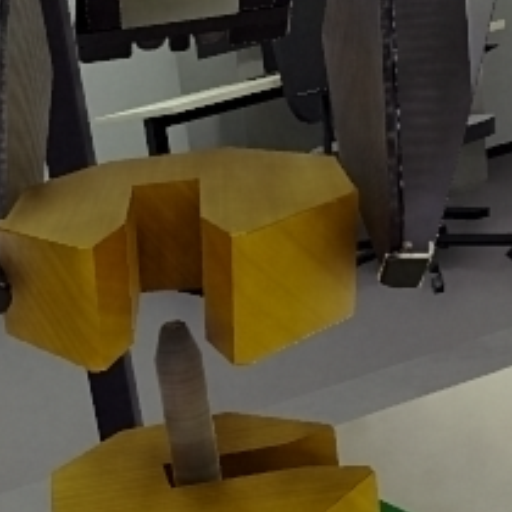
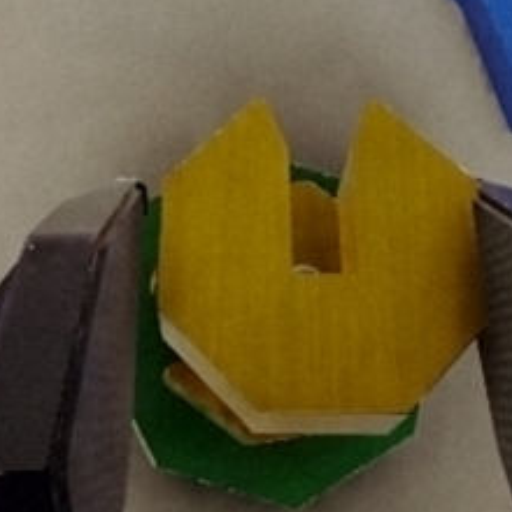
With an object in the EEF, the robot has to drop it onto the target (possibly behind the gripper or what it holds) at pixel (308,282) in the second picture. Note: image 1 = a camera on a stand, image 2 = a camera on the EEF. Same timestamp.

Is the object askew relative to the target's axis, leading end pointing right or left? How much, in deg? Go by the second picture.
right, 6°
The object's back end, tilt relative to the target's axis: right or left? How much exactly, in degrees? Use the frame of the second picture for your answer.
left, 6°
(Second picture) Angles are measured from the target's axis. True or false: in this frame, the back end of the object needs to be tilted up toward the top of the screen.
False
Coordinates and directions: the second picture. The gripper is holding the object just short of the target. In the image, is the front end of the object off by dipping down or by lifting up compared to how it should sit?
down
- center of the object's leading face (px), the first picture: x=171, y=301
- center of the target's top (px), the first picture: x=173, y=331
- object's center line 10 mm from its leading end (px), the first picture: x=166, y=217
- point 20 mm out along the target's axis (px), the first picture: x=145, y=158
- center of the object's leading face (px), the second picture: x=312, y=279
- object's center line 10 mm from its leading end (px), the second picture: x=321, y=251
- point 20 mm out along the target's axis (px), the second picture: x=346, y=248
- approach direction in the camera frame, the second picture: [-0.09, 0.37, 0.93]
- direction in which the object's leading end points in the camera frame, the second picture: [0.01, 0.48, 0.87]
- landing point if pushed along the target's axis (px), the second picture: x=307, y=284
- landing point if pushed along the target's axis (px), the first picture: x=175, y=330
